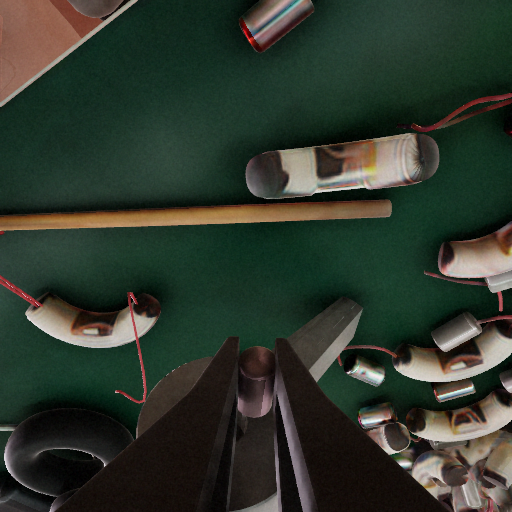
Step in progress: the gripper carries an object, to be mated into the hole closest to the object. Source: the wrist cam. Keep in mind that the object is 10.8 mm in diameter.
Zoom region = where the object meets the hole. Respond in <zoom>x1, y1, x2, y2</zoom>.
<zoom>160, 310, 340, 490</zoom>
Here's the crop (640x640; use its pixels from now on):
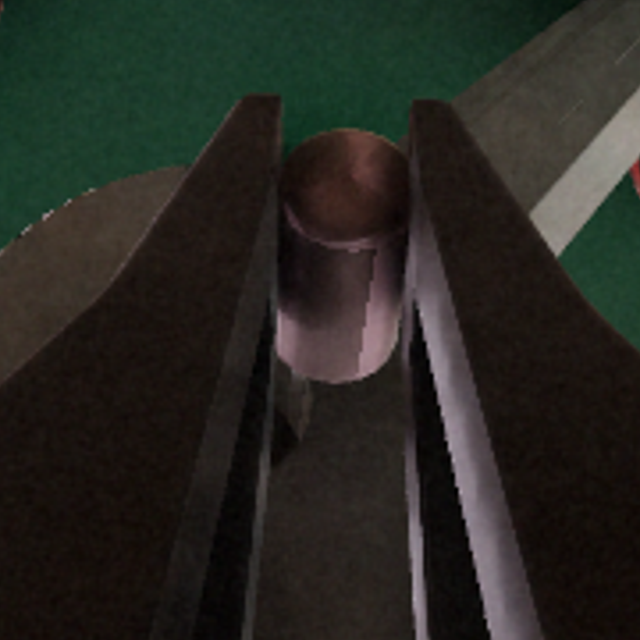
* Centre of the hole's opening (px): [223, 396]
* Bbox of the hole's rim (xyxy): [135, 319, 310, 481]
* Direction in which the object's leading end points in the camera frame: [-0.08, 0.81, 0.58]
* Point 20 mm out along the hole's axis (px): [233, 259]
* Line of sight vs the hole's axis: 31 degrees
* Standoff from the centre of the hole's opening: 12.7 mm
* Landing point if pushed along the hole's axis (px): [320, 410]
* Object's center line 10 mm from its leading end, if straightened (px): [342, 253]
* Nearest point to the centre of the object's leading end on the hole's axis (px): [229, 312]
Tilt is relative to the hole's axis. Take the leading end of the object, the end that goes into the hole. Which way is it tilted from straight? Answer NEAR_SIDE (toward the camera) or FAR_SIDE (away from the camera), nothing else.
NEAR_SIDE
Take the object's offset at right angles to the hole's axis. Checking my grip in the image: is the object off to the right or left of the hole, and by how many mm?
Right, 8.6 mm
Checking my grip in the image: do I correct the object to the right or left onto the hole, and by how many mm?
Left, 8.6 mm
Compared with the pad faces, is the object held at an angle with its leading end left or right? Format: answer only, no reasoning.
Left
